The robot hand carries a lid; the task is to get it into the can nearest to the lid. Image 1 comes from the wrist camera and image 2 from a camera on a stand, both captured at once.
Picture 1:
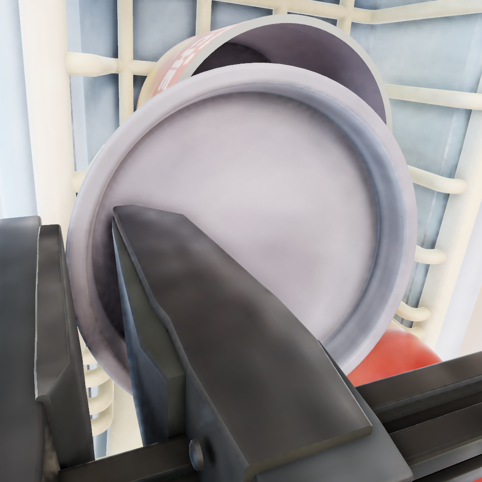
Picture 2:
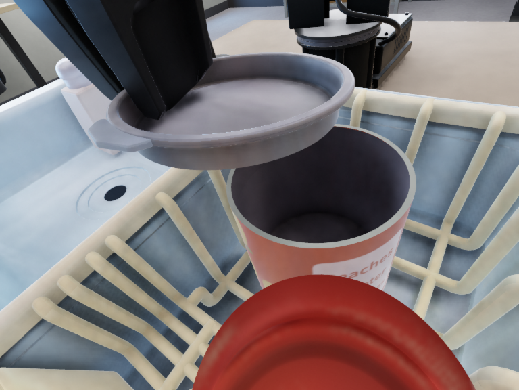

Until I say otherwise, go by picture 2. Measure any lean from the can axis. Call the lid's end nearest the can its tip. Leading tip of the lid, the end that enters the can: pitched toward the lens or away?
Toward the lens

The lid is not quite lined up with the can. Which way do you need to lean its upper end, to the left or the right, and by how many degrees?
To the left, 4°

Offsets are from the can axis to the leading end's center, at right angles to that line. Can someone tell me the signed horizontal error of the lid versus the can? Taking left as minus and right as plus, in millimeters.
-22.2 mm

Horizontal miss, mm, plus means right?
-22.2 mm

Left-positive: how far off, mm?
22.2 mm
